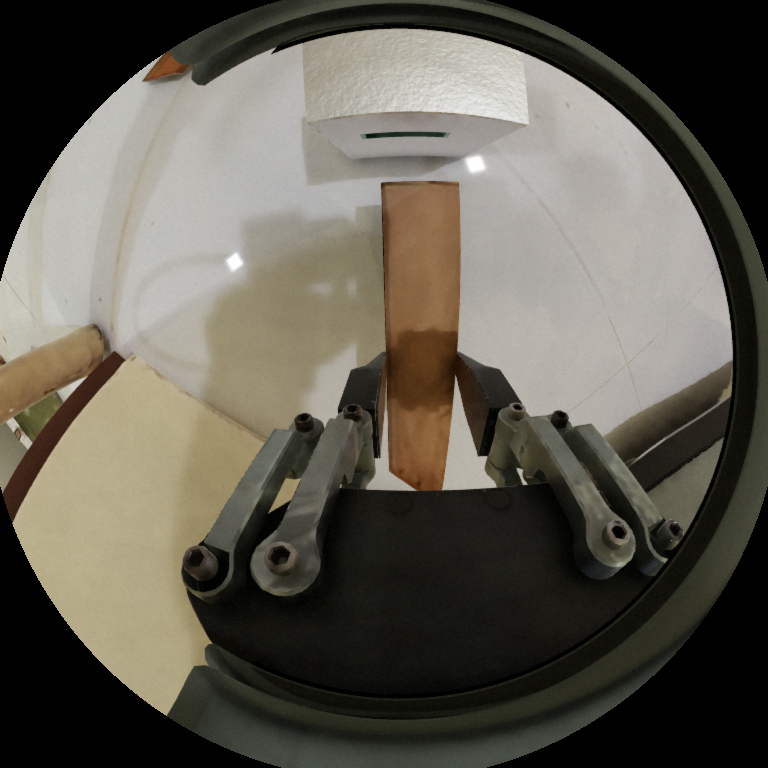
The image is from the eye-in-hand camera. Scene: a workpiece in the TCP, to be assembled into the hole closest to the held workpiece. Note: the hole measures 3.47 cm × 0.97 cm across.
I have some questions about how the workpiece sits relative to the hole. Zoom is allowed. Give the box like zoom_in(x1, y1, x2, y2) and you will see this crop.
zoom_in(230, 0, 660, 430)
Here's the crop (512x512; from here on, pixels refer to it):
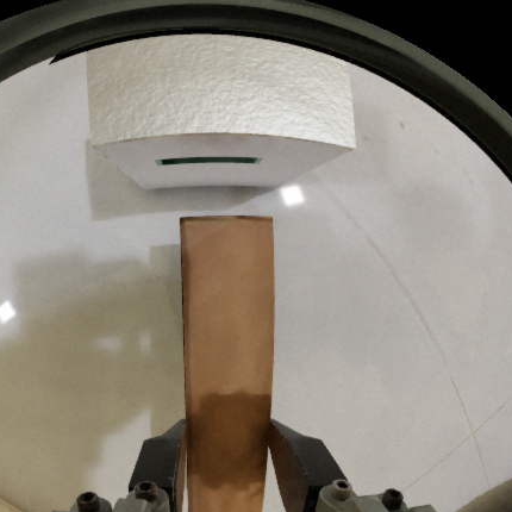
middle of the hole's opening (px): x=208, y=159
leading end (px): x=225, y=217
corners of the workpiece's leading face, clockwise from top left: x=179, y=213, x=272, y=216, x=267, y=222, x=180, y=220
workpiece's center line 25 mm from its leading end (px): x=227, y=278
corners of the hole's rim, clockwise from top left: x=159, y=159, x=258, y=158, x=253, y=163, x=162, y=165
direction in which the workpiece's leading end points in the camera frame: [-0.03, -0.91, -0.41]
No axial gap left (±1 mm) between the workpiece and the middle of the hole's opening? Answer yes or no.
no
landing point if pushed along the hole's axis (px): x=222, y=159
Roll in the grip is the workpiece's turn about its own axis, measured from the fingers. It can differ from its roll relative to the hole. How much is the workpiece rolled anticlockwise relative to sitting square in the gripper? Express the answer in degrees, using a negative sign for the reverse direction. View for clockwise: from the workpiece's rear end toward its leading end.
-2
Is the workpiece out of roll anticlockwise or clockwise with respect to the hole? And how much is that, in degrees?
2 deg clockwise
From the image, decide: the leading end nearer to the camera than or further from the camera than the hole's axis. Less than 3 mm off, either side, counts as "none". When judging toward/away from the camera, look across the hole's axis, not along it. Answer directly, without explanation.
none
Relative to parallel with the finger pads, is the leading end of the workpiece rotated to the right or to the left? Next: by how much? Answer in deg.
0 deg
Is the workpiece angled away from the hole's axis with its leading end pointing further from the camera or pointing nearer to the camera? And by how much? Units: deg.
14 deg further
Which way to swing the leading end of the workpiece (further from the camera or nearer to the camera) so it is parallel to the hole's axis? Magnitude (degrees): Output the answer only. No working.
14 deg nearer
